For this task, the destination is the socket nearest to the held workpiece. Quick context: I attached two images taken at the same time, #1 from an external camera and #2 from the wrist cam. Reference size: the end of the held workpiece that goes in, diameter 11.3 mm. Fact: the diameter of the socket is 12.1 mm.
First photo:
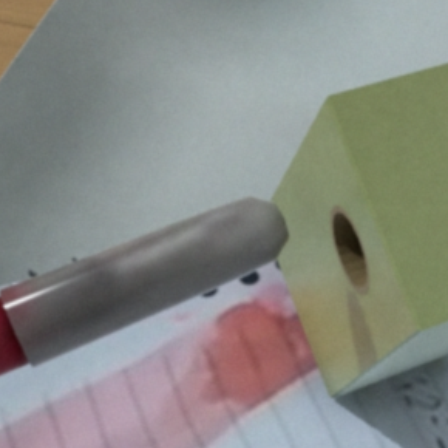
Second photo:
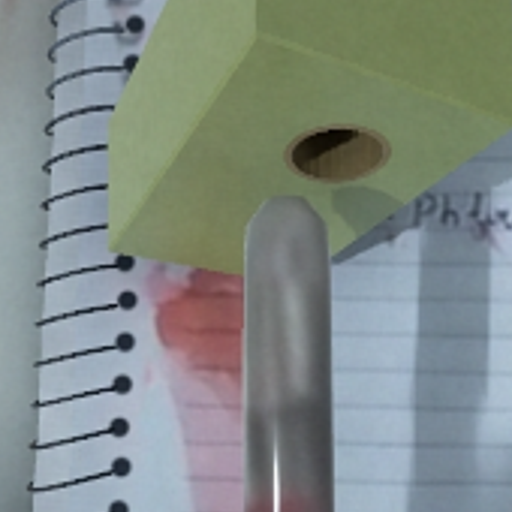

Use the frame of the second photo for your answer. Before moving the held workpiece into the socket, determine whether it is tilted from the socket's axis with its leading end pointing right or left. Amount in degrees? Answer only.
Right, 1°
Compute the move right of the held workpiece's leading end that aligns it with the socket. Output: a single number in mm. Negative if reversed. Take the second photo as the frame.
6.7
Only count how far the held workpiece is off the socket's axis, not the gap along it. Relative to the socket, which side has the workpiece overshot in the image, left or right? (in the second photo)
Left
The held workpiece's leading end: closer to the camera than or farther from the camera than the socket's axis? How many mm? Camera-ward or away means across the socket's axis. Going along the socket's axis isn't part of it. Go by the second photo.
Closer, 3.9 mm
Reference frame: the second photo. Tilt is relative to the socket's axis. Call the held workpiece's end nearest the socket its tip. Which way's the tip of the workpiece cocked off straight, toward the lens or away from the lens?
Toward
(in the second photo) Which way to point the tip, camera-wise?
Away from the camera.
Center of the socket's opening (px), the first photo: [349, 250]
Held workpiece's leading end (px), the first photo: [284, 218]
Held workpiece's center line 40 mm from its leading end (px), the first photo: [21, 327]
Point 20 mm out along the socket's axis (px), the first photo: [223, 292]
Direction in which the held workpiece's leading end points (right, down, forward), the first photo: [0.88, -0.38, 0.30]
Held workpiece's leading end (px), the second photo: [286, 198]
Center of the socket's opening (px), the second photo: [337, 155]
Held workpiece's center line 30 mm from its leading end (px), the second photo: [288, 435]
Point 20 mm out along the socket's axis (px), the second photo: [340, 302]
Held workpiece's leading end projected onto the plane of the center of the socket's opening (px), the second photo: [285, 141]
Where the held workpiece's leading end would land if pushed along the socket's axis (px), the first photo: [331, 204]
